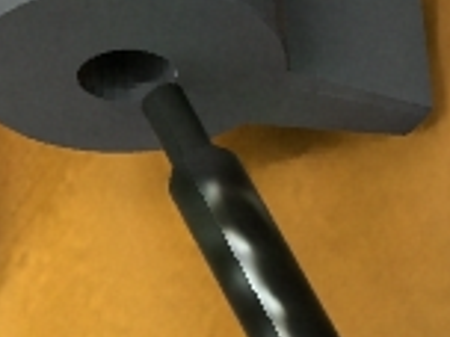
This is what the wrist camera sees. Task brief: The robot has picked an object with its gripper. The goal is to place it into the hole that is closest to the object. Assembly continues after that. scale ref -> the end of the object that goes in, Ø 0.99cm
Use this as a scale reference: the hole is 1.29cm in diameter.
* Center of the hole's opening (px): (126, 76)
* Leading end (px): (161, 99)
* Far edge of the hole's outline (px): (128, 101)
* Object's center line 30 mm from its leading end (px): (261, 281)
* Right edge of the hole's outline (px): (176, 74)
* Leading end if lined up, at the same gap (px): (128, 101)
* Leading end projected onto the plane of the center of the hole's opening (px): (160, 74)
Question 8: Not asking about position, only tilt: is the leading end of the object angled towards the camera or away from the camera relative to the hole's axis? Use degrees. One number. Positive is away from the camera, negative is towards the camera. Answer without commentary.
8
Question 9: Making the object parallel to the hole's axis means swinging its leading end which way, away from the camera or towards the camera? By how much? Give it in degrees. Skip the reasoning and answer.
Towards, 8°
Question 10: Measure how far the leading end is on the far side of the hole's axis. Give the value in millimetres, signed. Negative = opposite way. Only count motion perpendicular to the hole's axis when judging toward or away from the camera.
0
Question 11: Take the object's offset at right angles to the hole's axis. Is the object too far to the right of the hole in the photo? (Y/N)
Y
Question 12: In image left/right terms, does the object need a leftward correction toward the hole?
Yes
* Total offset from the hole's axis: 4 mm
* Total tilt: 22°
